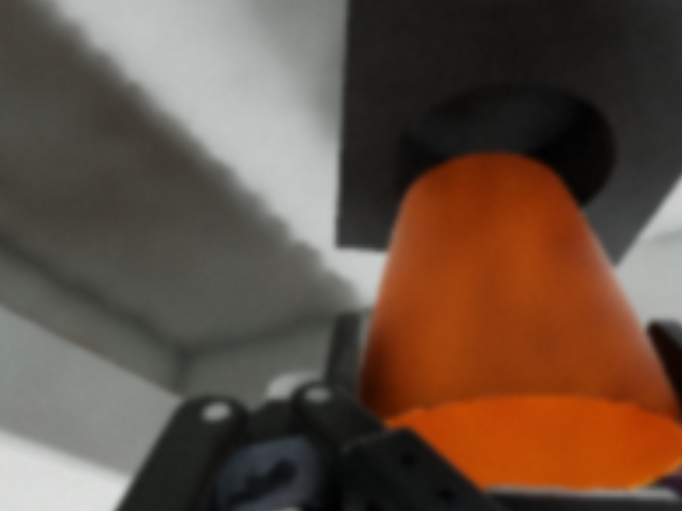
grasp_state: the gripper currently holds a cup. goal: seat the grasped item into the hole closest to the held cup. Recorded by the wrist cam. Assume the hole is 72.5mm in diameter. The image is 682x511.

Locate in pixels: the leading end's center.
[481, 210]
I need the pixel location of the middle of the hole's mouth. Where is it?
[499, 171]
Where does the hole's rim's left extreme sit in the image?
[391, 184]
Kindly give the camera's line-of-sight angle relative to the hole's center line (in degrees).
48°
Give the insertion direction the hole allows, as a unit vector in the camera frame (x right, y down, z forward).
[0.05, -0.83, 0.56]
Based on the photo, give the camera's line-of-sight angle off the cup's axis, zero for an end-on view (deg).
49°
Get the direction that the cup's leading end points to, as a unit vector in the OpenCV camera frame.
[0.03, -0.81, 0.58]
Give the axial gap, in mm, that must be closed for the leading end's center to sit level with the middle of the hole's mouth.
19 mm
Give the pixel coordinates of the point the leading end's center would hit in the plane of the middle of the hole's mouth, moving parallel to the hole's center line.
[478, 166]
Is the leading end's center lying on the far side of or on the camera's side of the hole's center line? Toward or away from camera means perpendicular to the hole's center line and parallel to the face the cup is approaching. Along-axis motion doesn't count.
camera's side
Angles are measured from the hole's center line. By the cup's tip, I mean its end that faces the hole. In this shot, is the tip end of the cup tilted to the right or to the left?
It's tilted to the left.
